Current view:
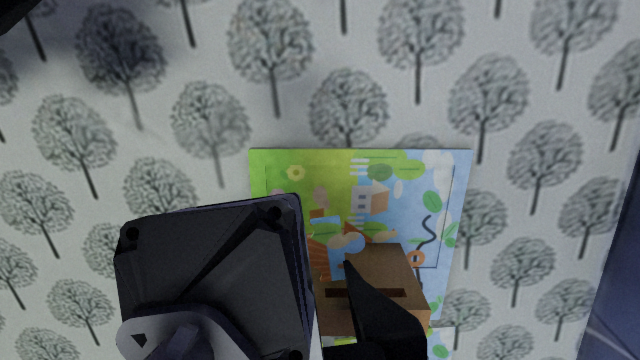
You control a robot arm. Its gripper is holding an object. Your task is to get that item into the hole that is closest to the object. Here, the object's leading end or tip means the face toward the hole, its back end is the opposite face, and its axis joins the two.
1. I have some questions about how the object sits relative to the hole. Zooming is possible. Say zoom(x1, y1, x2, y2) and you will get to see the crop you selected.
zoom(150, 0, 510, 360)
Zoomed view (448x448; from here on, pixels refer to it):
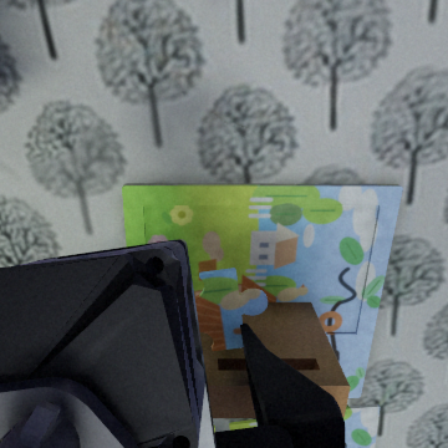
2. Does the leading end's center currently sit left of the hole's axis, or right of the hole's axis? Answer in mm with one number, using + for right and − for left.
-31.9
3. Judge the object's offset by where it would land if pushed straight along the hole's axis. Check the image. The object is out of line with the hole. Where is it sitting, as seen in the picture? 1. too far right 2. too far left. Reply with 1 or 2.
2
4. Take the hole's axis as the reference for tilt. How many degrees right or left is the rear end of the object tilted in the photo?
8° left.
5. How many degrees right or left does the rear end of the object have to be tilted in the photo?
8° right.
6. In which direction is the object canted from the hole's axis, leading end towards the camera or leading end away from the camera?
Away
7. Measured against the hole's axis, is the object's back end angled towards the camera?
Yes
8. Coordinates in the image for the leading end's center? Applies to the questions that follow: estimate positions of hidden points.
x=200, y=351
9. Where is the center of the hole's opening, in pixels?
x=268, y=364
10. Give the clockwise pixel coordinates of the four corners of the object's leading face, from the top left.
x=156, y=355, x=245, y=345, x=245, y=348, x=156, y=358
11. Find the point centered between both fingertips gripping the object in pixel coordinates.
x=199, y=340
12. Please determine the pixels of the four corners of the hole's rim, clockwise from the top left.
x=217, y=358, x=315, y=358, x=320, y=370, x=218, y=370
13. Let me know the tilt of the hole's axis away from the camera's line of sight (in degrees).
49 degrees
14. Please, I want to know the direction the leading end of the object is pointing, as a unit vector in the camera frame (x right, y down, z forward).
[0.11, 0.90, 0.42]
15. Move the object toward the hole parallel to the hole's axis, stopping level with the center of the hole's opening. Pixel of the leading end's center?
x=200, y=362
